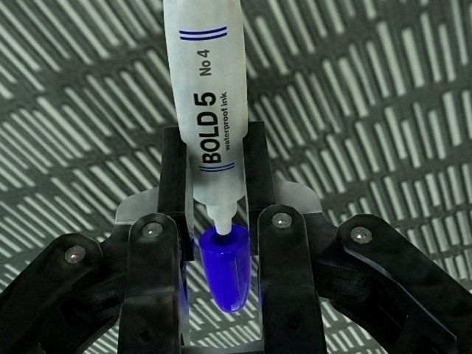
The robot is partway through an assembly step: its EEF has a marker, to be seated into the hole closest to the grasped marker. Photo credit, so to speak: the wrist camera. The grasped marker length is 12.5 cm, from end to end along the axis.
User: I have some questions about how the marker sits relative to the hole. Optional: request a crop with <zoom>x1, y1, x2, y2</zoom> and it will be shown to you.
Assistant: <zoom>170, 170, 270, 270</zoom>
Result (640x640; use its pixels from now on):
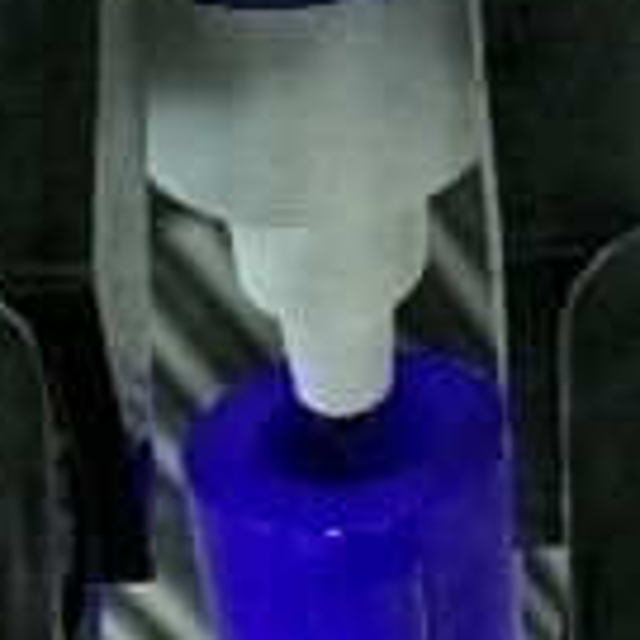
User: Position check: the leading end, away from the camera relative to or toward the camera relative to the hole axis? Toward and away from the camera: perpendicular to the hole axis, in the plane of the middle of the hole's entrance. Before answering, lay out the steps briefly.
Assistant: Leading end at [349, 440], hole at [347, 437]
Gap along the axis ≈ 3.9 mm
Pushed straight in, it lands at [354, 479]
Its miss has a component of 42.0 px toward the camera
Scale that way ≈ 11.4 px/mm
Offset = 42.0 / 11.4 = 3.7 mm
Answer: Toward
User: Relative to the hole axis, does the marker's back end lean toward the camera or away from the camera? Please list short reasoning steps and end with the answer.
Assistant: If it were straight, the marker would be seen about 41° from end-on
It's seen about 28° from end-on
Its back end leans 41 - 28 = 13° toward the camera, so its leading end points away from the camera
Answer: Toward
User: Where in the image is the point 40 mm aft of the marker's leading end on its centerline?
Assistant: [313, 100]
